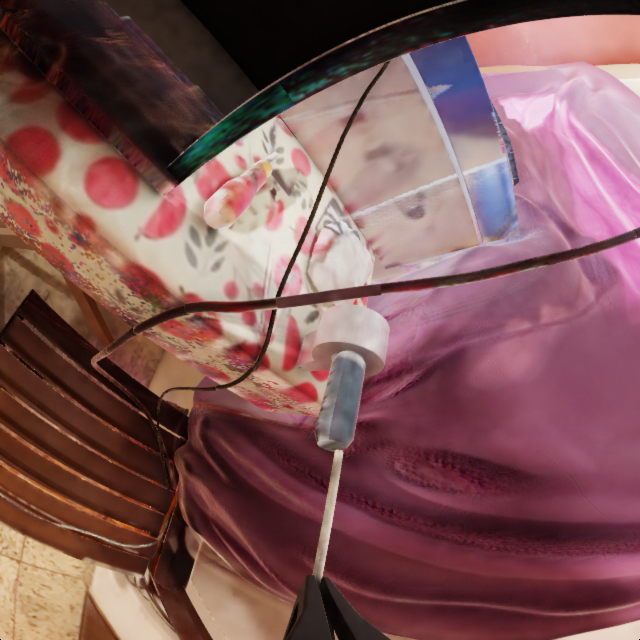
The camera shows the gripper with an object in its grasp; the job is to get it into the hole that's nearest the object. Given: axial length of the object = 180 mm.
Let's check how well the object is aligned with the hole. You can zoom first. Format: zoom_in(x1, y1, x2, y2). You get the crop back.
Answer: zoom_in(250, 320, 430, 500)
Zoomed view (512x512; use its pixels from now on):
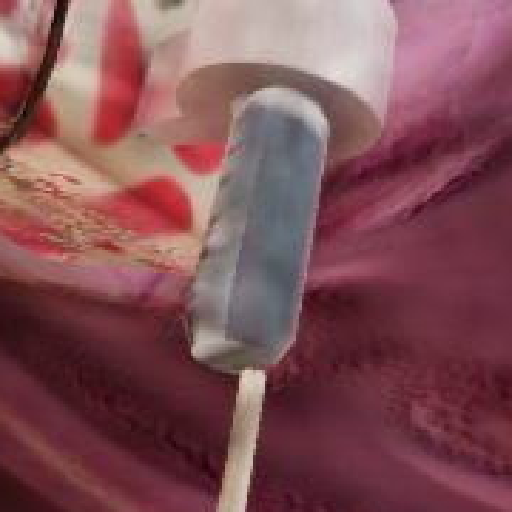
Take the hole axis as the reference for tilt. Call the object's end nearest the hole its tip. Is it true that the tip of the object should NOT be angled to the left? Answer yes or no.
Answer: yes
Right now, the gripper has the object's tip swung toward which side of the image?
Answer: Left
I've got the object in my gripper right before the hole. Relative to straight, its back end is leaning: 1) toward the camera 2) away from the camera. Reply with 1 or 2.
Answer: 1
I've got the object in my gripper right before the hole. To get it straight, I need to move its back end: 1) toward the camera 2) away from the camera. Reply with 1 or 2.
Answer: 2
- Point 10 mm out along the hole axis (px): [268, 153]
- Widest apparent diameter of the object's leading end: 79 px
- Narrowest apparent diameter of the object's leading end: 50 px
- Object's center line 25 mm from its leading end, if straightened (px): [262, 208]
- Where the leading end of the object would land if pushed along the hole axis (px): [287, 98]
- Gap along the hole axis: 2.9 mm
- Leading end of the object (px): [284, 109]
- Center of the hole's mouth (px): [276, 117]
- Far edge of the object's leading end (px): [279, 133]
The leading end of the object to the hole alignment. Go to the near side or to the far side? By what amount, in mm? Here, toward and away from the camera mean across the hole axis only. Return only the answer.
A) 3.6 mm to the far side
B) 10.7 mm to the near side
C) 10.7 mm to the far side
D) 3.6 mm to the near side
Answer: C
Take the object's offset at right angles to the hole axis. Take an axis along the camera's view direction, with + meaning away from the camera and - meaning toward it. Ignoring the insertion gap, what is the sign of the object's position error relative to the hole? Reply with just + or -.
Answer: -
